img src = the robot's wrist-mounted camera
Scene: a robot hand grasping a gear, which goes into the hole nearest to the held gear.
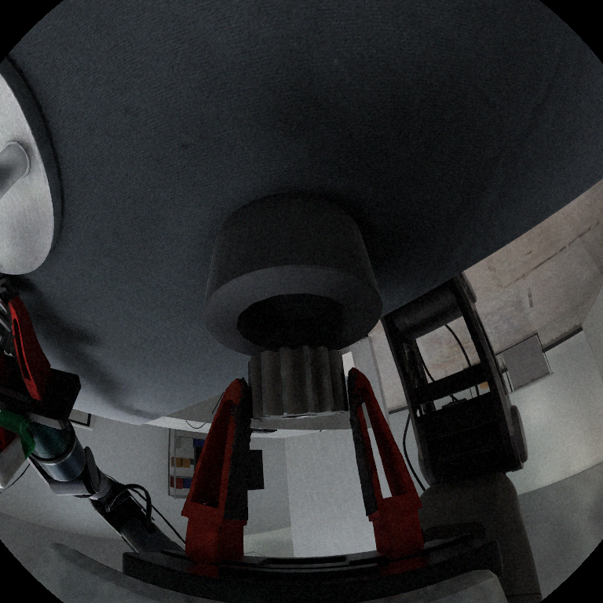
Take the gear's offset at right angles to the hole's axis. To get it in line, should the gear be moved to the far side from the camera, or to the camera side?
To the camera side, 23.4 mm.

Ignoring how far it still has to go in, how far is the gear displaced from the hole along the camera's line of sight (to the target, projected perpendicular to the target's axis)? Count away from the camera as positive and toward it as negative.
+23.4 mm

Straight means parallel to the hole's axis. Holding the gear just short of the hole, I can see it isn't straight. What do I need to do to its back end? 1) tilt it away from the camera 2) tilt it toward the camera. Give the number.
2

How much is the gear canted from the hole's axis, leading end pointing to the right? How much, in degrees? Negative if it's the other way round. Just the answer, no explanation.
0

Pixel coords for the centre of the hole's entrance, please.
(293, 326)

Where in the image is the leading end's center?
(295, 360)

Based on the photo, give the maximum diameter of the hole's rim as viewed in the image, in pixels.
114

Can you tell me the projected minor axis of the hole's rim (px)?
56

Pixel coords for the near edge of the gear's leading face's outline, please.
(293, 345)

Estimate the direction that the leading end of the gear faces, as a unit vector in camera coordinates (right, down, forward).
[-0.08, -0.88, 0.47]

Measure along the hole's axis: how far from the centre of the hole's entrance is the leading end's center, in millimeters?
4.6 mm

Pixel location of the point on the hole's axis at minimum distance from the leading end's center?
(294, 337)

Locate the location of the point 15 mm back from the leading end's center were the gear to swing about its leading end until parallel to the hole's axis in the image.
(297, 391)

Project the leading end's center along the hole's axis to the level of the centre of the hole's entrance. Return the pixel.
(294, 350)
